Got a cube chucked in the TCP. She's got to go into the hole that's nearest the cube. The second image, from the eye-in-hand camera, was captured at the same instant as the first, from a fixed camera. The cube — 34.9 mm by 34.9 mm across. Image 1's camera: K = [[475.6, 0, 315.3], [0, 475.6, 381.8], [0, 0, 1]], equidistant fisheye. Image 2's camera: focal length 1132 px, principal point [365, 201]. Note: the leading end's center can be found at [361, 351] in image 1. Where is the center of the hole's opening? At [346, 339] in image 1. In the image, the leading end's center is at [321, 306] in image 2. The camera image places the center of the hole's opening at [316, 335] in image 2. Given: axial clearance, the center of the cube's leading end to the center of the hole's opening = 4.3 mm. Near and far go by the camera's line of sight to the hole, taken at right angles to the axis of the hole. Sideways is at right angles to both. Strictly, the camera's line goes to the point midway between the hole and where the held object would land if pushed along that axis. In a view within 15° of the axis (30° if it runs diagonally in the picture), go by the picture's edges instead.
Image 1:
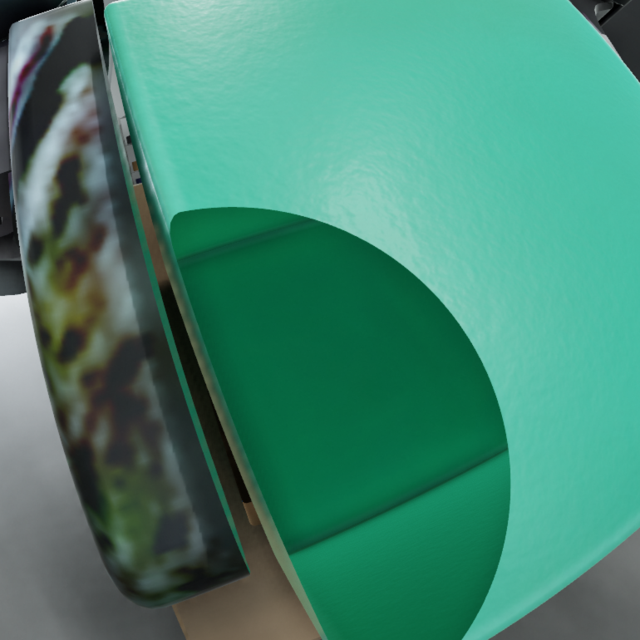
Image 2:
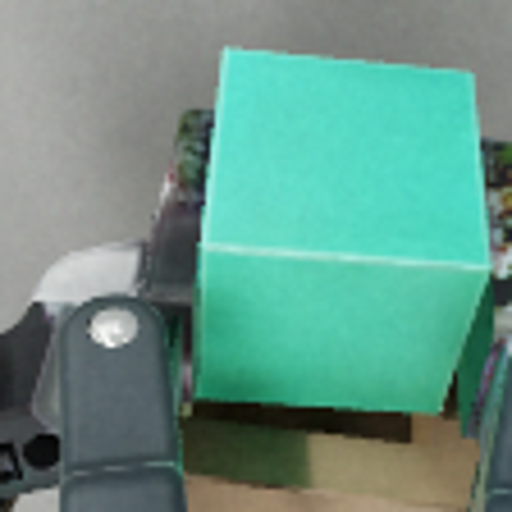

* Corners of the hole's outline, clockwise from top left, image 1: [167, 242], [422, 189], [504, 431], [251, 527]
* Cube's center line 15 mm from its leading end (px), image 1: [406, 303]
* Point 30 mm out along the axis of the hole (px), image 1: [470, 256]
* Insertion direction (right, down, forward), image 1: [-0.20, 0.09, 0.97]
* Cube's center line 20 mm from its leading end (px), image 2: [336, 224]
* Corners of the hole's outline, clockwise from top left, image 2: [216, 238], [431, 267], [430, 447], [179, 416]
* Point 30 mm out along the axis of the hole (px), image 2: [340, 192]
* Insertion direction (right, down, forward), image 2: [-0.14, 0.73, 0.67]
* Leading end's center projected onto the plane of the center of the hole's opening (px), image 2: [318, 325]
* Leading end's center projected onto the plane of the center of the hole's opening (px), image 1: [350, 356]
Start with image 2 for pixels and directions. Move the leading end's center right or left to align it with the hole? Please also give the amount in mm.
0 mm
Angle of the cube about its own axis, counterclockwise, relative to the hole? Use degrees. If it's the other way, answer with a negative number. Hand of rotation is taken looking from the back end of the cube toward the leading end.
4
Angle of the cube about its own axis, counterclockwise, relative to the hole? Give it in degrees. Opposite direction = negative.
4
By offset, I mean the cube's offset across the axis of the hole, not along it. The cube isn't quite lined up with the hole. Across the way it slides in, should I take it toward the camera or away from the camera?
toward
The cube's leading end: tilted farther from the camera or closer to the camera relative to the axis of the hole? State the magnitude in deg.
7° farther
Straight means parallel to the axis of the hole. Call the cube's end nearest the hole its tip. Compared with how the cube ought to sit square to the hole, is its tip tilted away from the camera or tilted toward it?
Away from the camera
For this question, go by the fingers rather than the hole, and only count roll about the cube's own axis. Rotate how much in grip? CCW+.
-2°
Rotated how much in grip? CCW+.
+2°
